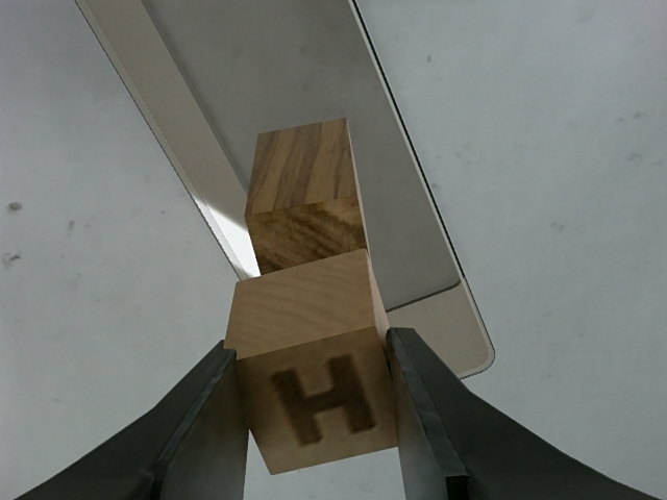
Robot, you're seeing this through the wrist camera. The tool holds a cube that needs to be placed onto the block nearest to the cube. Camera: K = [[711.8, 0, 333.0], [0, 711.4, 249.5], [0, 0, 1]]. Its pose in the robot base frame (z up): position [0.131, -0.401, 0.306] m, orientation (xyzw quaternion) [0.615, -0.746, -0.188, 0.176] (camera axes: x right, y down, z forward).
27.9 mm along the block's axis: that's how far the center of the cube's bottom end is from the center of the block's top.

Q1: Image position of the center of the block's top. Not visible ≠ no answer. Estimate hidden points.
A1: [311, 255]
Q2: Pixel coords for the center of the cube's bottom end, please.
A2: [319, 318]
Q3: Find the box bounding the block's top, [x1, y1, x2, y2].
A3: [242, 194, 376, 310]
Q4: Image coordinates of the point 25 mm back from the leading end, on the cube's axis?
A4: [319, 390]
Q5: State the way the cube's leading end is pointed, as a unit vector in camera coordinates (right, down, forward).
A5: [-0.02, -0.47, 0.88]
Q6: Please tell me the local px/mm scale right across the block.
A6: 3.9
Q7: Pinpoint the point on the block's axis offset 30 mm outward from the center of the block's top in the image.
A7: [312, 322]
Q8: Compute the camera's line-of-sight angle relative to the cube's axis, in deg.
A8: 34 deg
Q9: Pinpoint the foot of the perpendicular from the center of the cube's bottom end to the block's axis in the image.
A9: [312, 317]
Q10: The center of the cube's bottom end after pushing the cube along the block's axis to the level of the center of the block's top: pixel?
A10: [317, 256]
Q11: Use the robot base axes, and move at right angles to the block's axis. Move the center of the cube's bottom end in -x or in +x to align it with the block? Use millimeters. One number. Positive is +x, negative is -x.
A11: 1
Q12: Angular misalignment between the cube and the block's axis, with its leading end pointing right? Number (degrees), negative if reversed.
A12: 1
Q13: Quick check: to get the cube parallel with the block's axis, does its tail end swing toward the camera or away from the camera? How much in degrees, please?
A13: Away, 1 deg
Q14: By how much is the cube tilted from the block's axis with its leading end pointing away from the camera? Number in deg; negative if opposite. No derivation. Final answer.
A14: 1
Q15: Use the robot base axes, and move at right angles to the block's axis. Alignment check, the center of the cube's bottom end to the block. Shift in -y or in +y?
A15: +y
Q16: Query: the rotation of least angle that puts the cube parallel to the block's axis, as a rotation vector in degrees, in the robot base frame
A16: [0, -1, 0]
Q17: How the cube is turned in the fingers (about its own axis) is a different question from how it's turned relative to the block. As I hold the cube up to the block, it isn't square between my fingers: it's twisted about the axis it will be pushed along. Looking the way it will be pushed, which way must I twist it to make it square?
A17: Clockwise
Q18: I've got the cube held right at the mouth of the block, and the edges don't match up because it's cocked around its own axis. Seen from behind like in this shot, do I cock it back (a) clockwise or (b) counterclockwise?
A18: a
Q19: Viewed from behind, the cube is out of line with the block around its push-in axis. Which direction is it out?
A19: Counterclockwise
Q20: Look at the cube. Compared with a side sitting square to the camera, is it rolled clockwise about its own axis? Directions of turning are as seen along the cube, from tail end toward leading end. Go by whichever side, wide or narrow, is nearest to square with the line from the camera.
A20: No
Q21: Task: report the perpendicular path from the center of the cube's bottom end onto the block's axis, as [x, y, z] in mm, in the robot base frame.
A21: [0.8, 1.4, 0.0]
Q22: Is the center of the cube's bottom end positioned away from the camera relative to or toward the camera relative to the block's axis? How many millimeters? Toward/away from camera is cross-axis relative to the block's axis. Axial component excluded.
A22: 0 mm
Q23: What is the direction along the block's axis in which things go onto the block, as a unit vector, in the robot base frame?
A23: [0.00, 0.00, -1.00]
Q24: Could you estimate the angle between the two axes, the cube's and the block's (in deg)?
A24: 2 deg
